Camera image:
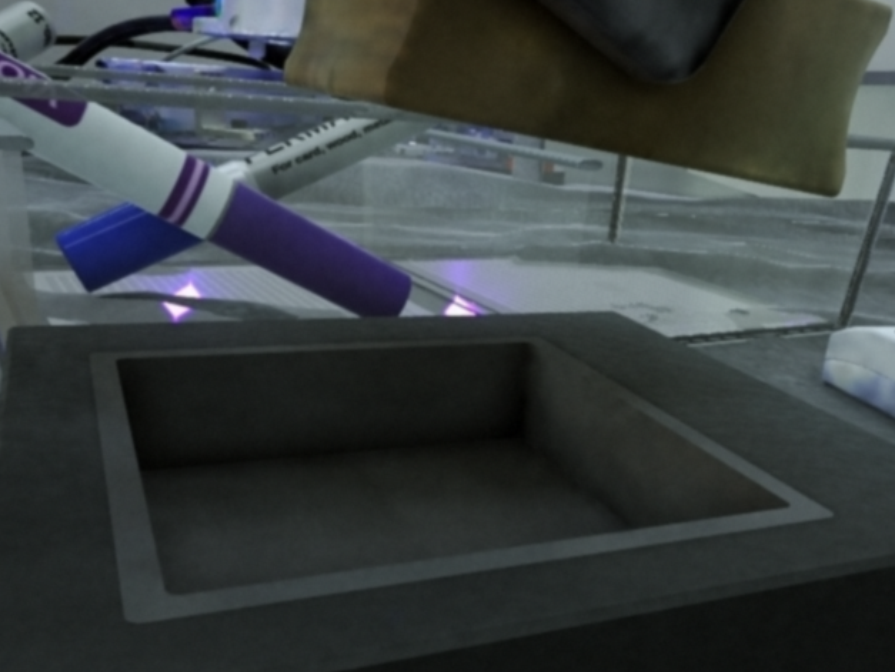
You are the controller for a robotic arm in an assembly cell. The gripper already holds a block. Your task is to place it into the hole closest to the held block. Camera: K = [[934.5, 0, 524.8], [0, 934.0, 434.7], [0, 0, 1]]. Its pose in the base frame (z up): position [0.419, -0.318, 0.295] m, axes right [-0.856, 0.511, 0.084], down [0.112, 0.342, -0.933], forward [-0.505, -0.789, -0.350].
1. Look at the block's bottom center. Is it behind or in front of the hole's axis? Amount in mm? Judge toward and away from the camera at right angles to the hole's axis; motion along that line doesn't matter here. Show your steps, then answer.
Bottom at (532, 136), hole at (413, 423)
Gap along the axis ≈ 26.1 mm
Pushed straight in, it lands at (514, 358)
Its miss has a component of 71.2 px away from the viewer
Scale that way ≈ 2.79 px/mm
Offset = 71.2 / 2.79 = 25.5 mm
So: 25.5 mm behind
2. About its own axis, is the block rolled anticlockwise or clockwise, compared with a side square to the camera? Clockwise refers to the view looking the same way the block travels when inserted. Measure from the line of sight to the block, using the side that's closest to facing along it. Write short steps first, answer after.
Across its bottom, its midline runs from (321, 93) to (706, 171)
Square to the camera, that would run from (322, 93) to (738, 178)
So it's rolled about 24° anticlockwise
So: anticlockwise
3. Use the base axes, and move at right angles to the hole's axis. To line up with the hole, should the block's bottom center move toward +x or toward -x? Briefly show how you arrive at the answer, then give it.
Move to the right ≈ -10.4 mm, along [-0.88, 0.48, 0.00]
Move away from the viewer ≈ -25.6 mm, along [-0.48, -0.88, 0.00]
x: -10.4 × -0.88 + -25.6 × -0.48 = 21.4 mm
So: +x
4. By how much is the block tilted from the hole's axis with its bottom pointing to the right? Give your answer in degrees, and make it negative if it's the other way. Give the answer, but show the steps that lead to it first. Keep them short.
Bottom at (532, 136)
10 mm back along its center line: (550, 42)
If it were straight, that would be at (540, 40)
The difference has a component of 10.1 px to the right
At about 9.11 px/mm, that's 10.1 / 9.11 = 1.1 mm
Its rear end leans asin(1.1 / 10) = 6° that way, so its bottom points to the left
So: -6
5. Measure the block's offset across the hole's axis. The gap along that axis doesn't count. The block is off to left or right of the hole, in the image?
Right
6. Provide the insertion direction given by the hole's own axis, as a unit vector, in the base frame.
[0.00, 0.00, -1.00]
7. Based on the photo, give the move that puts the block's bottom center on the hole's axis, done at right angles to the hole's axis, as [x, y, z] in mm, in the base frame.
[21.4, 17.4, 0.0]
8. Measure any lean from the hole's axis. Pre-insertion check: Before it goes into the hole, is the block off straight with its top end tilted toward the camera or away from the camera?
Its top end is tilted 2° away from the camera.
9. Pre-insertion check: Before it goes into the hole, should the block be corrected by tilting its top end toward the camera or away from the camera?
Its top end should be tilted 2° toward the camera.
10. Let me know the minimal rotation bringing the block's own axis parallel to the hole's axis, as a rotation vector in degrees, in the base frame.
[1, 7, 0]
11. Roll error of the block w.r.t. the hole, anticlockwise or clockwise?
clockwise
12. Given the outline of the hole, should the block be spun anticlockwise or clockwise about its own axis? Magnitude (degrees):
3° anticlockwise
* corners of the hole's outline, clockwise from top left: (115, 358), (529, 341), (794, 506), (166, 596)
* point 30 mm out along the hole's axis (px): (428, 94)
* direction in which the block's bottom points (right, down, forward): [-0.19, 0.93, 0.30]
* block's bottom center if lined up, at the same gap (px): (425, 142)
